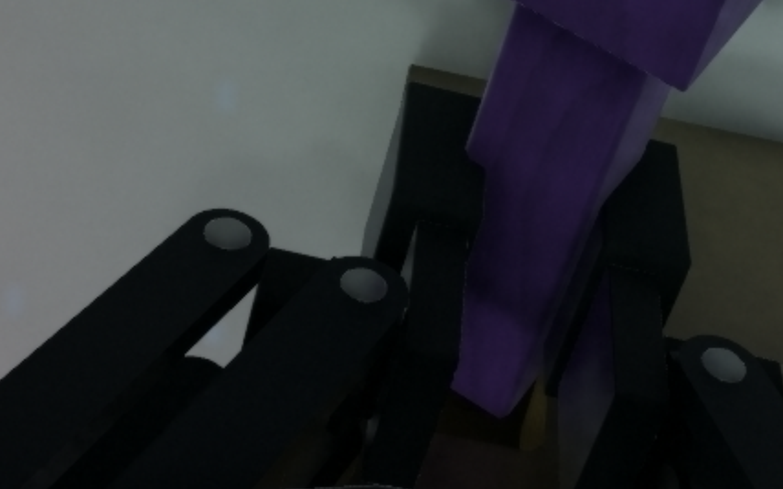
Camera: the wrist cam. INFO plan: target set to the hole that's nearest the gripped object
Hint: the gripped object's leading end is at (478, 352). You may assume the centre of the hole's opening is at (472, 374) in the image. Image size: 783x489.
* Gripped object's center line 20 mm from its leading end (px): (537, 198)
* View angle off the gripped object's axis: 45°
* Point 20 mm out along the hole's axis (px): (516, 220)
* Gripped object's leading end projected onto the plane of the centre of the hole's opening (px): (473, 372)

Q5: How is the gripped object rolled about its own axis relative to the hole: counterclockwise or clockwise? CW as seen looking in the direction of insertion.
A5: Clockwise

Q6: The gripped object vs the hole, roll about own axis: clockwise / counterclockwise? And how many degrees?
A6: 24° clockwise

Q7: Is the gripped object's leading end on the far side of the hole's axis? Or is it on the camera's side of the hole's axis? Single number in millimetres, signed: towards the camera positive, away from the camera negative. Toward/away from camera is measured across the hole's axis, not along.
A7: -0.3

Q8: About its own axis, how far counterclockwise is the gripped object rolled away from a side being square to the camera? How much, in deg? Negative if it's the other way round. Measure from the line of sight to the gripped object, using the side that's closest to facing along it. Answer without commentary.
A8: -14

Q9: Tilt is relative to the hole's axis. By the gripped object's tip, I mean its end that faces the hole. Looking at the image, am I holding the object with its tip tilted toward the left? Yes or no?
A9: Yes
